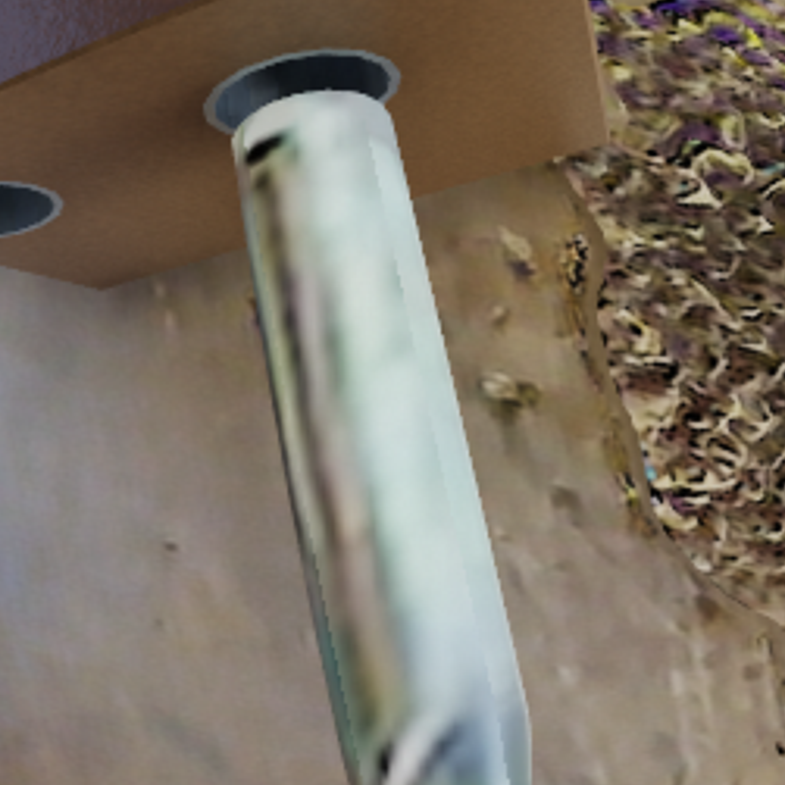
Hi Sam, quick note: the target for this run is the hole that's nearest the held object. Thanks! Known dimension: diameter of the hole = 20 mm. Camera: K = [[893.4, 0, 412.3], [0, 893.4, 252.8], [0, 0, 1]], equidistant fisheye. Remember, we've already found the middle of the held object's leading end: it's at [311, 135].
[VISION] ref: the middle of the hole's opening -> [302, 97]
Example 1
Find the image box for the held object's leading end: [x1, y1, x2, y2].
[232, 90, 390, 174]
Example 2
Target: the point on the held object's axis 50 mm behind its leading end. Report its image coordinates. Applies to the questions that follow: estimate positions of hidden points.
[403, 597]
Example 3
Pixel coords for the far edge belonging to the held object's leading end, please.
[318, 172]
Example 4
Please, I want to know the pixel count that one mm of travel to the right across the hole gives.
8.8
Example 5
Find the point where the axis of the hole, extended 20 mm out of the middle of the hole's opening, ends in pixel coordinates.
[335, 266]
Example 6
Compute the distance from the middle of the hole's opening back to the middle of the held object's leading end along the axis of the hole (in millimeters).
4.9 mm
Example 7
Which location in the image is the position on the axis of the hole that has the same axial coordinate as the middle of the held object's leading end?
[310, 136]
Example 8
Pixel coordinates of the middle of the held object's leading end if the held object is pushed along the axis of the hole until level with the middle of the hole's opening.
[304, 95]
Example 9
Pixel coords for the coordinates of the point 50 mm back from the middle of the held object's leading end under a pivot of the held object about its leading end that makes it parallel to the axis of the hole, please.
[406, 591]
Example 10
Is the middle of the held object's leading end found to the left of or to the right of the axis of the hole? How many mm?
right, 0.2 mm
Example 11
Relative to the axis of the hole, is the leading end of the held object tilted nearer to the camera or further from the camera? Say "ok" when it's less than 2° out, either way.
further
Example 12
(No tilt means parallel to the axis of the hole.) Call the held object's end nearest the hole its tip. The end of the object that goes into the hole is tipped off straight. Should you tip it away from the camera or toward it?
toward
